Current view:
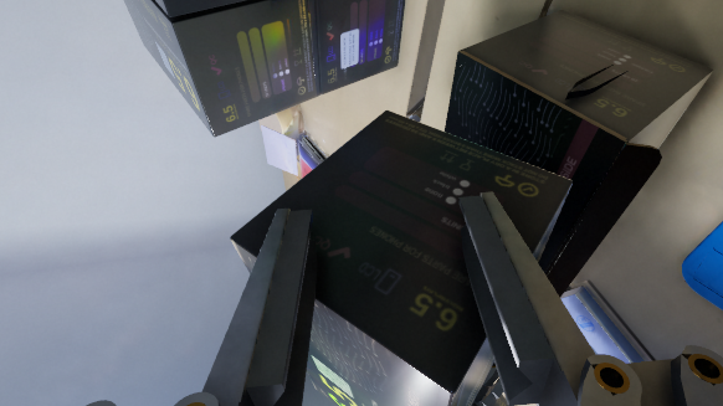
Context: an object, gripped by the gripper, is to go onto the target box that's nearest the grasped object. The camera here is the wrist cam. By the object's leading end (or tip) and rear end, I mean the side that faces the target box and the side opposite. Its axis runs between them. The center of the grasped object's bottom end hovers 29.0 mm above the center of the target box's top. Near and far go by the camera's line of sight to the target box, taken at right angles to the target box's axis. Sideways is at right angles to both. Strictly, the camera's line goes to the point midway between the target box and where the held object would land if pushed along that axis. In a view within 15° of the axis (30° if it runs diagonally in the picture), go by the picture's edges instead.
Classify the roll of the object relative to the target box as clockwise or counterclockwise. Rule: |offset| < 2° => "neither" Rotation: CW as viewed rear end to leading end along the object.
counterclockwise

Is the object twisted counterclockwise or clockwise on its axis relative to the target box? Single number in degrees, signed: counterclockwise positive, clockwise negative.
4

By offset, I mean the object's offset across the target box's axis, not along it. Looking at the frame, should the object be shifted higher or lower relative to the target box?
Higher

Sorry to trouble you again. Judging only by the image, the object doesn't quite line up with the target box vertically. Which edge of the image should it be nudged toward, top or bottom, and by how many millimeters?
Top, 6.7 mm

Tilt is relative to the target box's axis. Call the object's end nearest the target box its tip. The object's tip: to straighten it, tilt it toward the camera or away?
Toward, by 4°.

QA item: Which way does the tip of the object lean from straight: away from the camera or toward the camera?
The tip leans 4° away from the camera.

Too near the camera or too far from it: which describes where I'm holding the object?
Too far from it.

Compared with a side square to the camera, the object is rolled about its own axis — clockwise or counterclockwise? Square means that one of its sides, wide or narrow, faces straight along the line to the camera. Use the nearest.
counterclockwise

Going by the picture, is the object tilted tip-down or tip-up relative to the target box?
tip-up

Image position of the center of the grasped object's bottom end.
(454, 251)

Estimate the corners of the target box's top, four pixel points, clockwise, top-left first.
(457, 50), (629, 143), (513, 327), (424, 243)

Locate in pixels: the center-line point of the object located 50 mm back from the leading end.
(409, 313)

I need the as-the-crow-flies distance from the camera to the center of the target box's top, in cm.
24.7 cm

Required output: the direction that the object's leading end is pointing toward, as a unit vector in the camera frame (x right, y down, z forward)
[0.57, -0.61, 0.55]
